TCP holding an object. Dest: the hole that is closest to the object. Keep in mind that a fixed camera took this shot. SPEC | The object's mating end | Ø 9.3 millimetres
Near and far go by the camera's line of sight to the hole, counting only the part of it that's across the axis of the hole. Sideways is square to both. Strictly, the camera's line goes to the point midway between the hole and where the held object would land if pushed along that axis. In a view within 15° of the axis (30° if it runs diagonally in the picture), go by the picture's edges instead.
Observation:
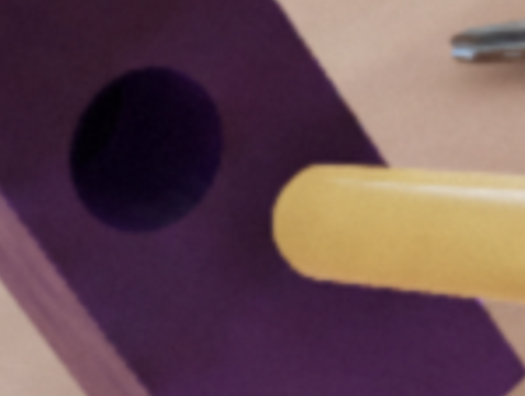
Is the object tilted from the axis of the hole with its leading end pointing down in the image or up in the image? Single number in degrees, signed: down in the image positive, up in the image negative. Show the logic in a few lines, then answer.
Leading end at (312, 220)
20 mm back along its center line: (465, 234)
If it were straight, that would be at (439, 286)
The difference has a component of 58.2 px up in the image
At about 13.23 px/mm, that's 58.2 / 13.23 = 4.4 mm
Its tail end leans asin(4.4 / 20) = 13° that way, so its leading end points down in the image
So: 13

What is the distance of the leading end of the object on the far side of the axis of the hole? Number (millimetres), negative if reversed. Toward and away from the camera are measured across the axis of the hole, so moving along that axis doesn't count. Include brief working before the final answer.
Leading end at (312, 220), hole at (147, 150)
Gap along the axis ≈ 16.5 mm
Pushed straight in, it lands at (215, 170)
Its miss has a component of 69.9 px farther from the camera
Scale that way ≈ 10.59 px/mm
Offset = 69.9 / 10.59 = 6.6 mm
So: 6.6

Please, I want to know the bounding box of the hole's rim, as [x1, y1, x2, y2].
[69, 66, 223, 233]

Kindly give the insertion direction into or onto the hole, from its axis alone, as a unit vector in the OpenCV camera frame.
[-0.53, -0.23, 0.81]

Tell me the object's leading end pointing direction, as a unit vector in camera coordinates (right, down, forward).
[-0.63, -0.04, 0.78]

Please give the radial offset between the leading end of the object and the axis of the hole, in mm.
6.7
